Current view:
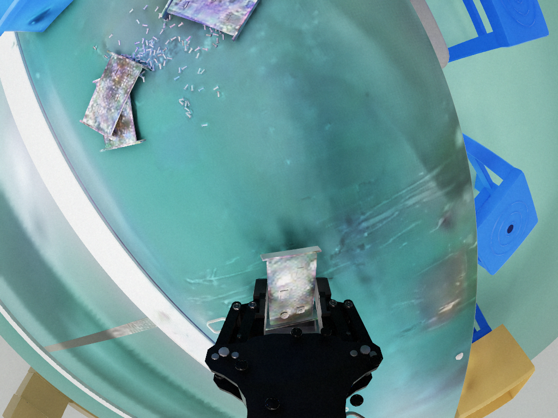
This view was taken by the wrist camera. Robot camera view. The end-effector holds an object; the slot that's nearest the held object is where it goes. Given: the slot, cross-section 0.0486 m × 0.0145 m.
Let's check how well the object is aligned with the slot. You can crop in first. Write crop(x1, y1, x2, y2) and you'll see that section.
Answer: crop(240, 240, 360, 360)
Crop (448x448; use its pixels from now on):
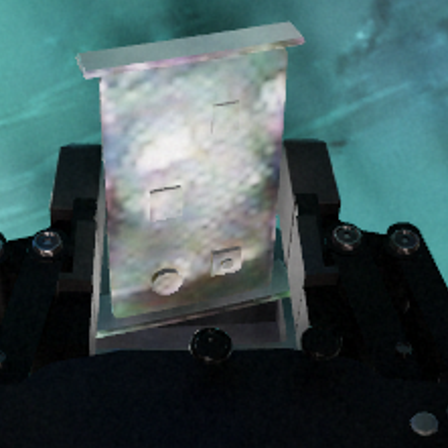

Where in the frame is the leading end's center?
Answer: [190, 301]

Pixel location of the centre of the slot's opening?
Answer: [173, 322]

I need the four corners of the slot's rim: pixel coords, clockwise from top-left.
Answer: [65, 299], [280, 292], [287, 341], [60, 349]

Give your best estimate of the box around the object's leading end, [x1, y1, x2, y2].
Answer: [80, 263, 299, 340]

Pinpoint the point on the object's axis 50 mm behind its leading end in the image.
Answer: [192, 108]

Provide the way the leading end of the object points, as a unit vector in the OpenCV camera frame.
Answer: [0.02, 0.94, 0.34]

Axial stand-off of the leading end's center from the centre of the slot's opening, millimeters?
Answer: 9.4 mm

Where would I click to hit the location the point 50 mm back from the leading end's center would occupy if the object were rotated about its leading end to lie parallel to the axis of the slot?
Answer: [186, 119]

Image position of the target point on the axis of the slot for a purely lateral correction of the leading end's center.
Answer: [172, 294]

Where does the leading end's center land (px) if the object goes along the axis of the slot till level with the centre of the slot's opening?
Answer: [190, 328]

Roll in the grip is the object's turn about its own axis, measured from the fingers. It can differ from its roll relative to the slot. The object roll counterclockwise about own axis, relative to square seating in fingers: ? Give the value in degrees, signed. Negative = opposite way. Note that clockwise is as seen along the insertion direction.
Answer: +16

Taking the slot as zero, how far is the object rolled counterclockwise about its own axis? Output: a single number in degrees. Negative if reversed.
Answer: +15

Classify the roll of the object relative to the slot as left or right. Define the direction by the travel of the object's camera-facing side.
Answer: Right

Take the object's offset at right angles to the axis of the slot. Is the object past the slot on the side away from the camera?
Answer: No

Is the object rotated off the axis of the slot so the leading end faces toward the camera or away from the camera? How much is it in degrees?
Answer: Toward, 4°

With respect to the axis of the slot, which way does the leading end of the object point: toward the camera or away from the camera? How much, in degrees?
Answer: Toward, 4°

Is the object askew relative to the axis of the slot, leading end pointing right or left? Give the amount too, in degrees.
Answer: Left, 1°
